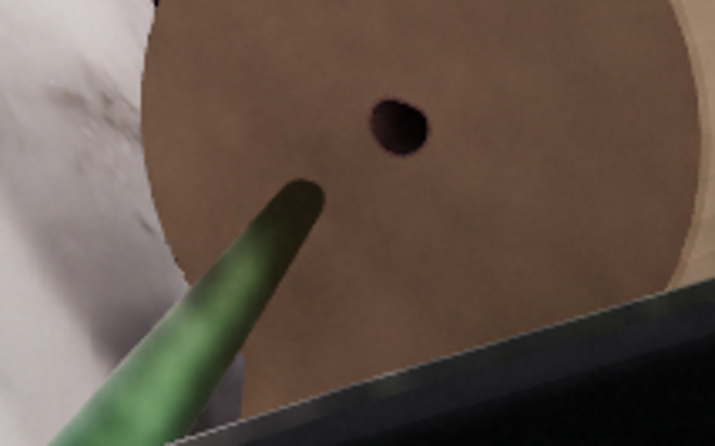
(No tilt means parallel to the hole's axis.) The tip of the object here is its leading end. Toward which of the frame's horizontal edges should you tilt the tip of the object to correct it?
Toward the bottom edge
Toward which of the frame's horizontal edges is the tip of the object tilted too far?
Toward the top edge
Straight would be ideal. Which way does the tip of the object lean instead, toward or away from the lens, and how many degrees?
Away from the lens, 13°
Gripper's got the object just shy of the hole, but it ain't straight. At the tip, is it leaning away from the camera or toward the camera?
Away
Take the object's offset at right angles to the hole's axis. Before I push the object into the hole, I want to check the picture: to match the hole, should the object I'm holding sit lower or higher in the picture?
higher
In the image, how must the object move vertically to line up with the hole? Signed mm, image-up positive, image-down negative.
+2.9 mm
